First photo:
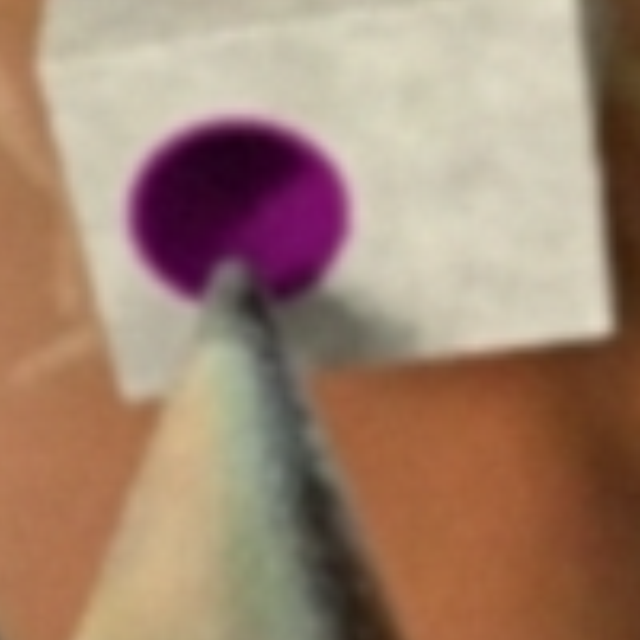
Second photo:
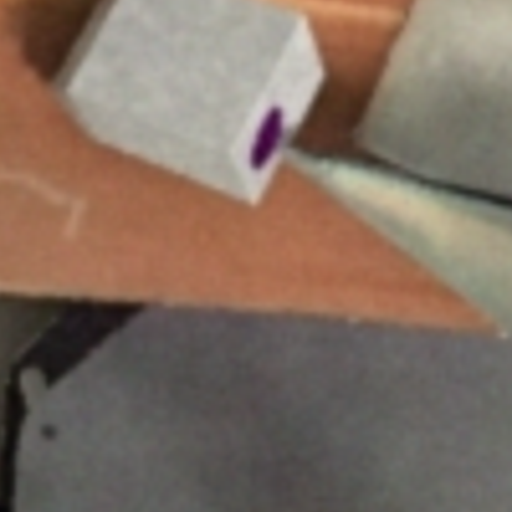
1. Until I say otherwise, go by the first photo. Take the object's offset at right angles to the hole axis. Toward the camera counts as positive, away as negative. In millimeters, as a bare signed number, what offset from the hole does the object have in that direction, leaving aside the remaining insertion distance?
-3
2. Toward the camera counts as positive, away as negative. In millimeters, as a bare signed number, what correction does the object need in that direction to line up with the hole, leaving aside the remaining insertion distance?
3
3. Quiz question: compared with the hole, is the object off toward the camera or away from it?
Away from it
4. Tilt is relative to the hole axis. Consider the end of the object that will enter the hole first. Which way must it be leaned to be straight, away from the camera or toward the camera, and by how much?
Away from the camera, 5°
